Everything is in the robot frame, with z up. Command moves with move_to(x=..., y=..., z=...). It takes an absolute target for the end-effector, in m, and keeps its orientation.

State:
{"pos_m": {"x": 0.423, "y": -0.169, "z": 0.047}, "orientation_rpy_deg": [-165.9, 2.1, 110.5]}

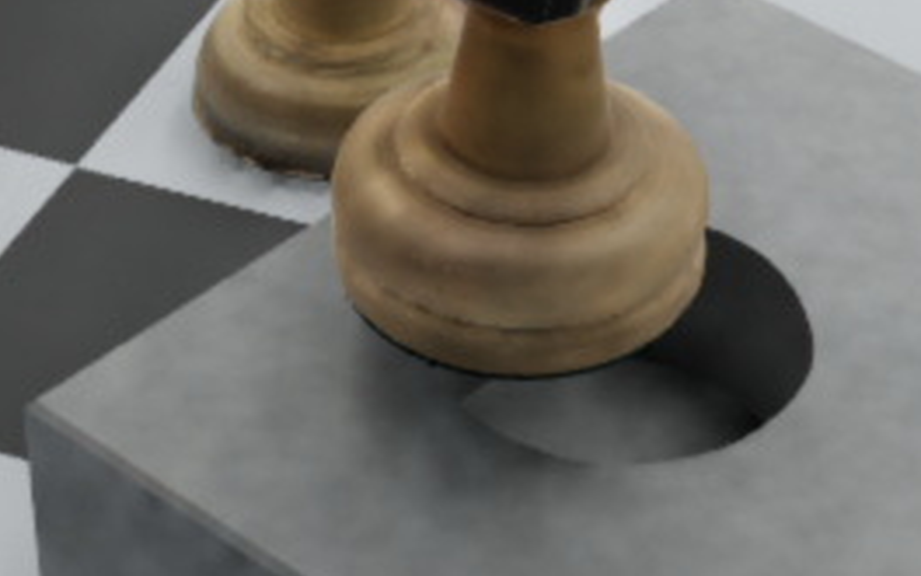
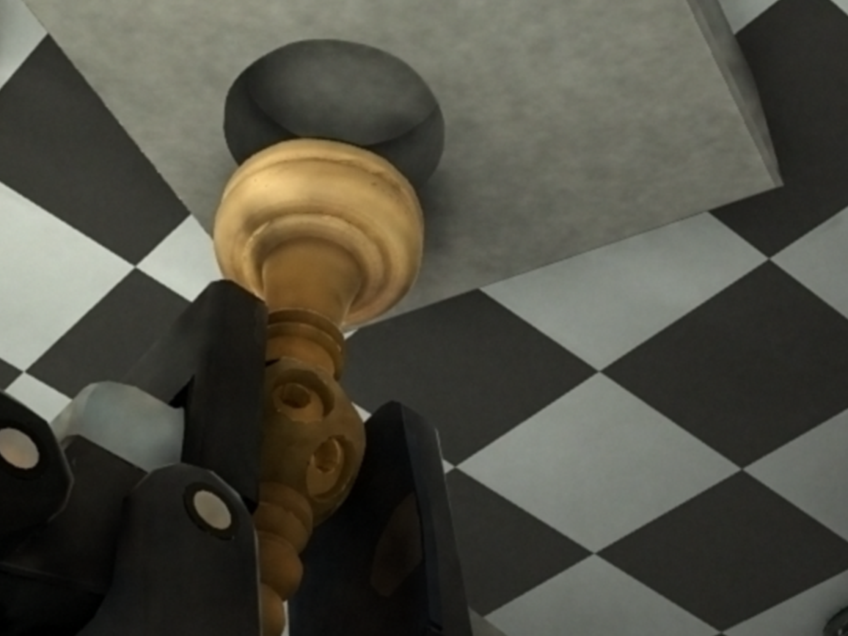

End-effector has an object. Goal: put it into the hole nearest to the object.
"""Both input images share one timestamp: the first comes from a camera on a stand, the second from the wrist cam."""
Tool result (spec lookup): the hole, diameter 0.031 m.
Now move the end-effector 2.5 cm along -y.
move_to(x=0.423, y=-0.194, z=0.047)
